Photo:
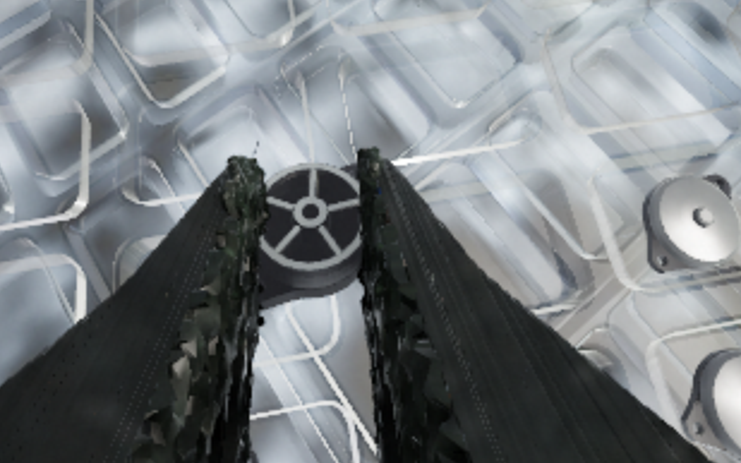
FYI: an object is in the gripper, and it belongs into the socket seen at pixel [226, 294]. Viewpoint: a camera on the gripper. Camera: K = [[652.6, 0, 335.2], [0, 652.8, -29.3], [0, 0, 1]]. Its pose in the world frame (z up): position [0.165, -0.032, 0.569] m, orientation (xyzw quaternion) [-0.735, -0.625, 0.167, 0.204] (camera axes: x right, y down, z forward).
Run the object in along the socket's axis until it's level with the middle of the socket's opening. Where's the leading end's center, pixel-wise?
(315, 263)
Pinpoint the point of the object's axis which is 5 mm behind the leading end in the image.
(310, 217)
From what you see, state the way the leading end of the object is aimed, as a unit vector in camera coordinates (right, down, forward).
[0.01, 0.79, 0.61]
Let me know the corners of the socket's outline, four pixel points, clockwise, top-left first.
(116, 240), (323, 205), (345, 352), (115, 396)
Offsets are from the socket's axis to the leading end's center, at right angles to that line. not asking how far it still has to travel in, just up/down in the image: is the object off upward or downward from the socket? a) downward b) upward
b
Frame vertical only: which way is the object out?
Toward the top
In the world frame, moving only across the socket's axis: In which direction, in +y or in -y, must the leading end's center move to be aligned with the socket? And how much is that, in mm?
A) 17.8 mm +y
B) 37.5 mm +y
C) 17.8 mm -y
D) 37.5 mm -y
C
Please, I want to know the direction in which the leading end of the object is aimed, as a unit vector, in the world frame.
[0.37, -0.05, -0.93]
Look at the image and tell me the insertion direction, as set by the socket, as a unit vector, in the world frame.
[0.00, 0.00, -1.00]
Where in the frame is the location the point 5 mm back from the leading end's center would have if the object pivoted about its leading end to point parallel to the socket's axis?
(311, 230)
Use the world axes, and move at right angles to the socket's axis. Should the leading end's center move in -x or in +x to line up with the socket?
+x
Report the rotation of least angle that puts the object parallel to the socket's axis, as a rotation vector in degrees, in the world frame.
[3, 22, 0]
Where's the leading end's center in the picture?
(311, 236)
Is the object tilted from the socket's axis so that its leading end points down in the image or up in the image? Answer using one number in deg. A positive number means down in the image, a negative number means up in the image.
22
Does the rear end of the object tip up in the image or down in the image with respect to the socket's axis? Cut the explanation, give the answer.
up
